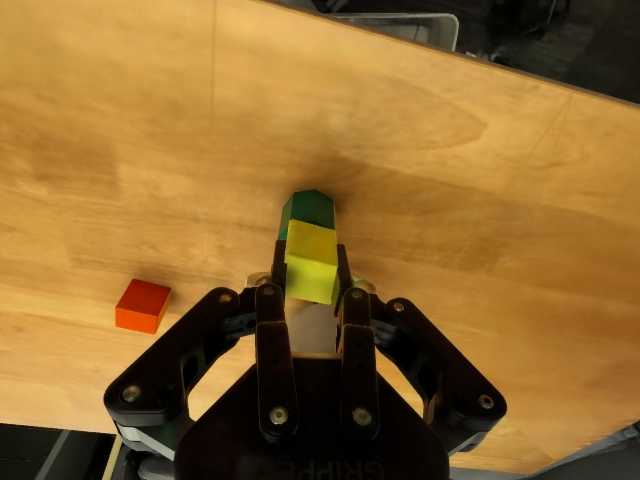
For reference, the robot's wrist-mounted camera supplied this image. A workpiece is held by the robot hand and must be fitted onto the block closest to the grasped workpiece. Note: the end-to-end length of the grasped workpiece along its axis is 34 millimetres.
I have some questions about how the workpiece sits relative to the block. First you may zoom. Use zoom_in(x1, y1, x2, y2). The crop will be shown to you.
zoom_in(230, 180, 380, 330)
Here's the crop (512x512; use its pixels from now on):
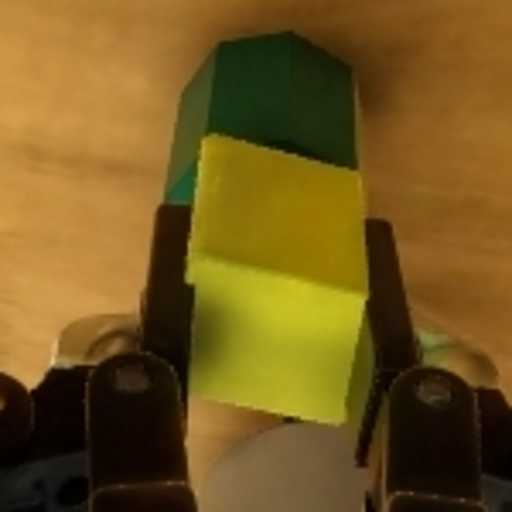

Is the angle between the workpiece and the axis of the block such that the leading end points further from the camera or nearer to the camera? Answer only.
Further

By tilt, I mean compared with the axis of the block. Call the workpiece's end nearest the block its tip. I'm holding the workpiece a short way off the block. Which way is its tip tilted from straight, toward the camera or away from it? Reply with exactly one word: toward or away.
away

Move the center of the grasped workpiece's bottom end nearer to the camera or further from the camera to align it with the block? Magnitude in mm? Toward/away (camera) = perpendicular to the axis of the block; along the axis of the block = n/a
9 mm further

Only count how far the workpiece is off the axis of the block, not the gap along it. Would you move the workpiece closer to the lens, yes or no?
No

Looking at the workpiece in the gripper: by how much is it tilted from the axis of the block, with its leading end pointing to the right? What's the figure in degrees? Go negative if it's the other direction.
-1

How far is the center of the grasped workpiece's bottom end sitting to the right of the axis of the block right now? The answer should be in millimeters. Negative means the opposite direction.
2

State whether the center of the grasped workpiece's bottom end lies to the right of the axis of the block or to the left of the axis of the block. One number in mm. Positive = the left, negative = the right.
-2

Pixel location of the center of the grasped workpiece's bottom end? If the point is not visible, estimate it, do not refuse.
[275, 216]

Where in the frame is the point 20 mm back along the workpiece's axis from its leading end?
[274, 288]

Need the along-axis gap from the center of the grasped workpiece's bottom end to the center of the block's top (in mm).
9
